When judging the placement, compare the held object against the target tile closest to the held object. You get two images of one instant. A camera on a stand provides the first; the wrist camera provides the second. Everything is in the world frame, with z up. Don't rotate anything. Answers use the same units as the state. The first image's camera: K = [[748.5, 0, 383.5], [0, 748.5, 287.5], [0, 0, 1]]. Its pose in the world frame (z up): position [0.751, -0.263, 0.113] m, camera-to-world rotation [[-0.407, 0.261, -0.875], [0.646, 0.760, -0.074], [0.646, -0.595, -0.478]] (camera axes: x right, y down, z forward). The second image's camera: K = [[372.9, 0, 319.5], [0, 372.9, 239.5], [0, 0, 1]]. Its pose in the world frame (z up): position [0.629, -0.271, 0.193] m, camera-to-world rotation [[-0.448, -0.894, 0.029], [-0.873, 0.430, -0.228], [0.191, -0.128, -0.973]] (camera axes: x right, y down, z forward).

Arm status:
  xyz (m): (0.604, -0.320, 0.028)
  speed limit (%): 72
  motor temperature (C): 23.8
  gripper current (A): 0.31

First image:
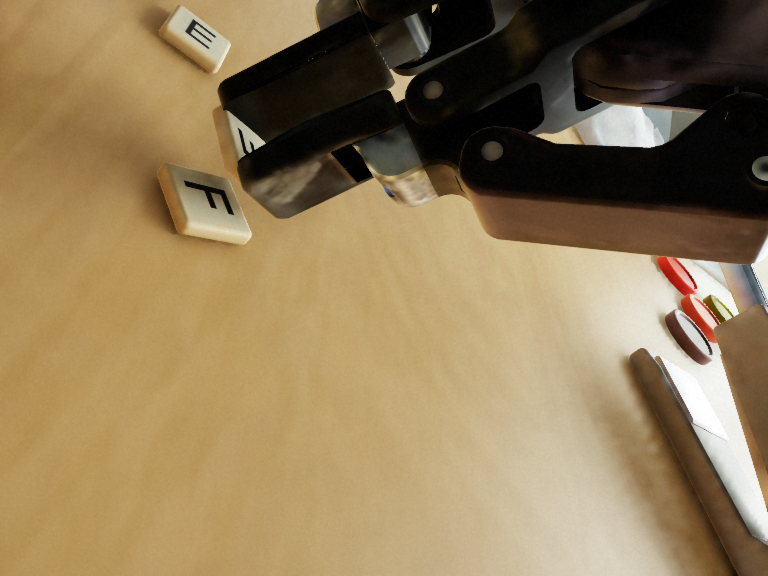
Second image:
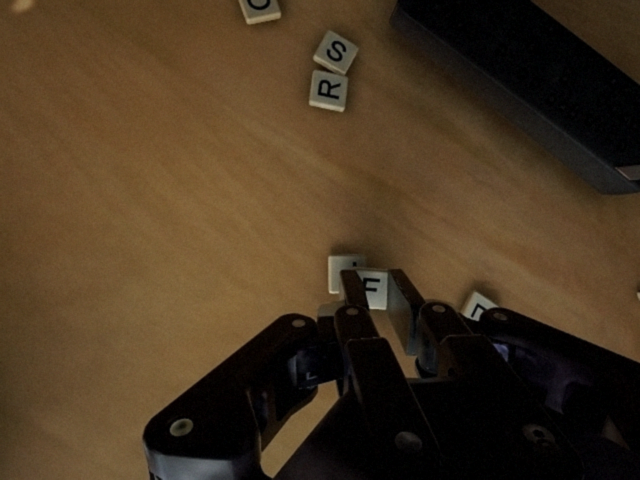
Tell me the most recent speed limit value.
72%
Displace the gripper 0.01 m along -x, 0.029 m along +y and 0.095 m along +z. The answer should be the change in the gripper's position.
(-0.010, 0.029, 0.095)
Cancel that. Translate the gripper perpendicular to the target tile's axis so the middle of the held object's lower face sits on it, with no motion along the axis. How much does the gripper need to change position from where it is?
(0.009, 0.004, 0.000)
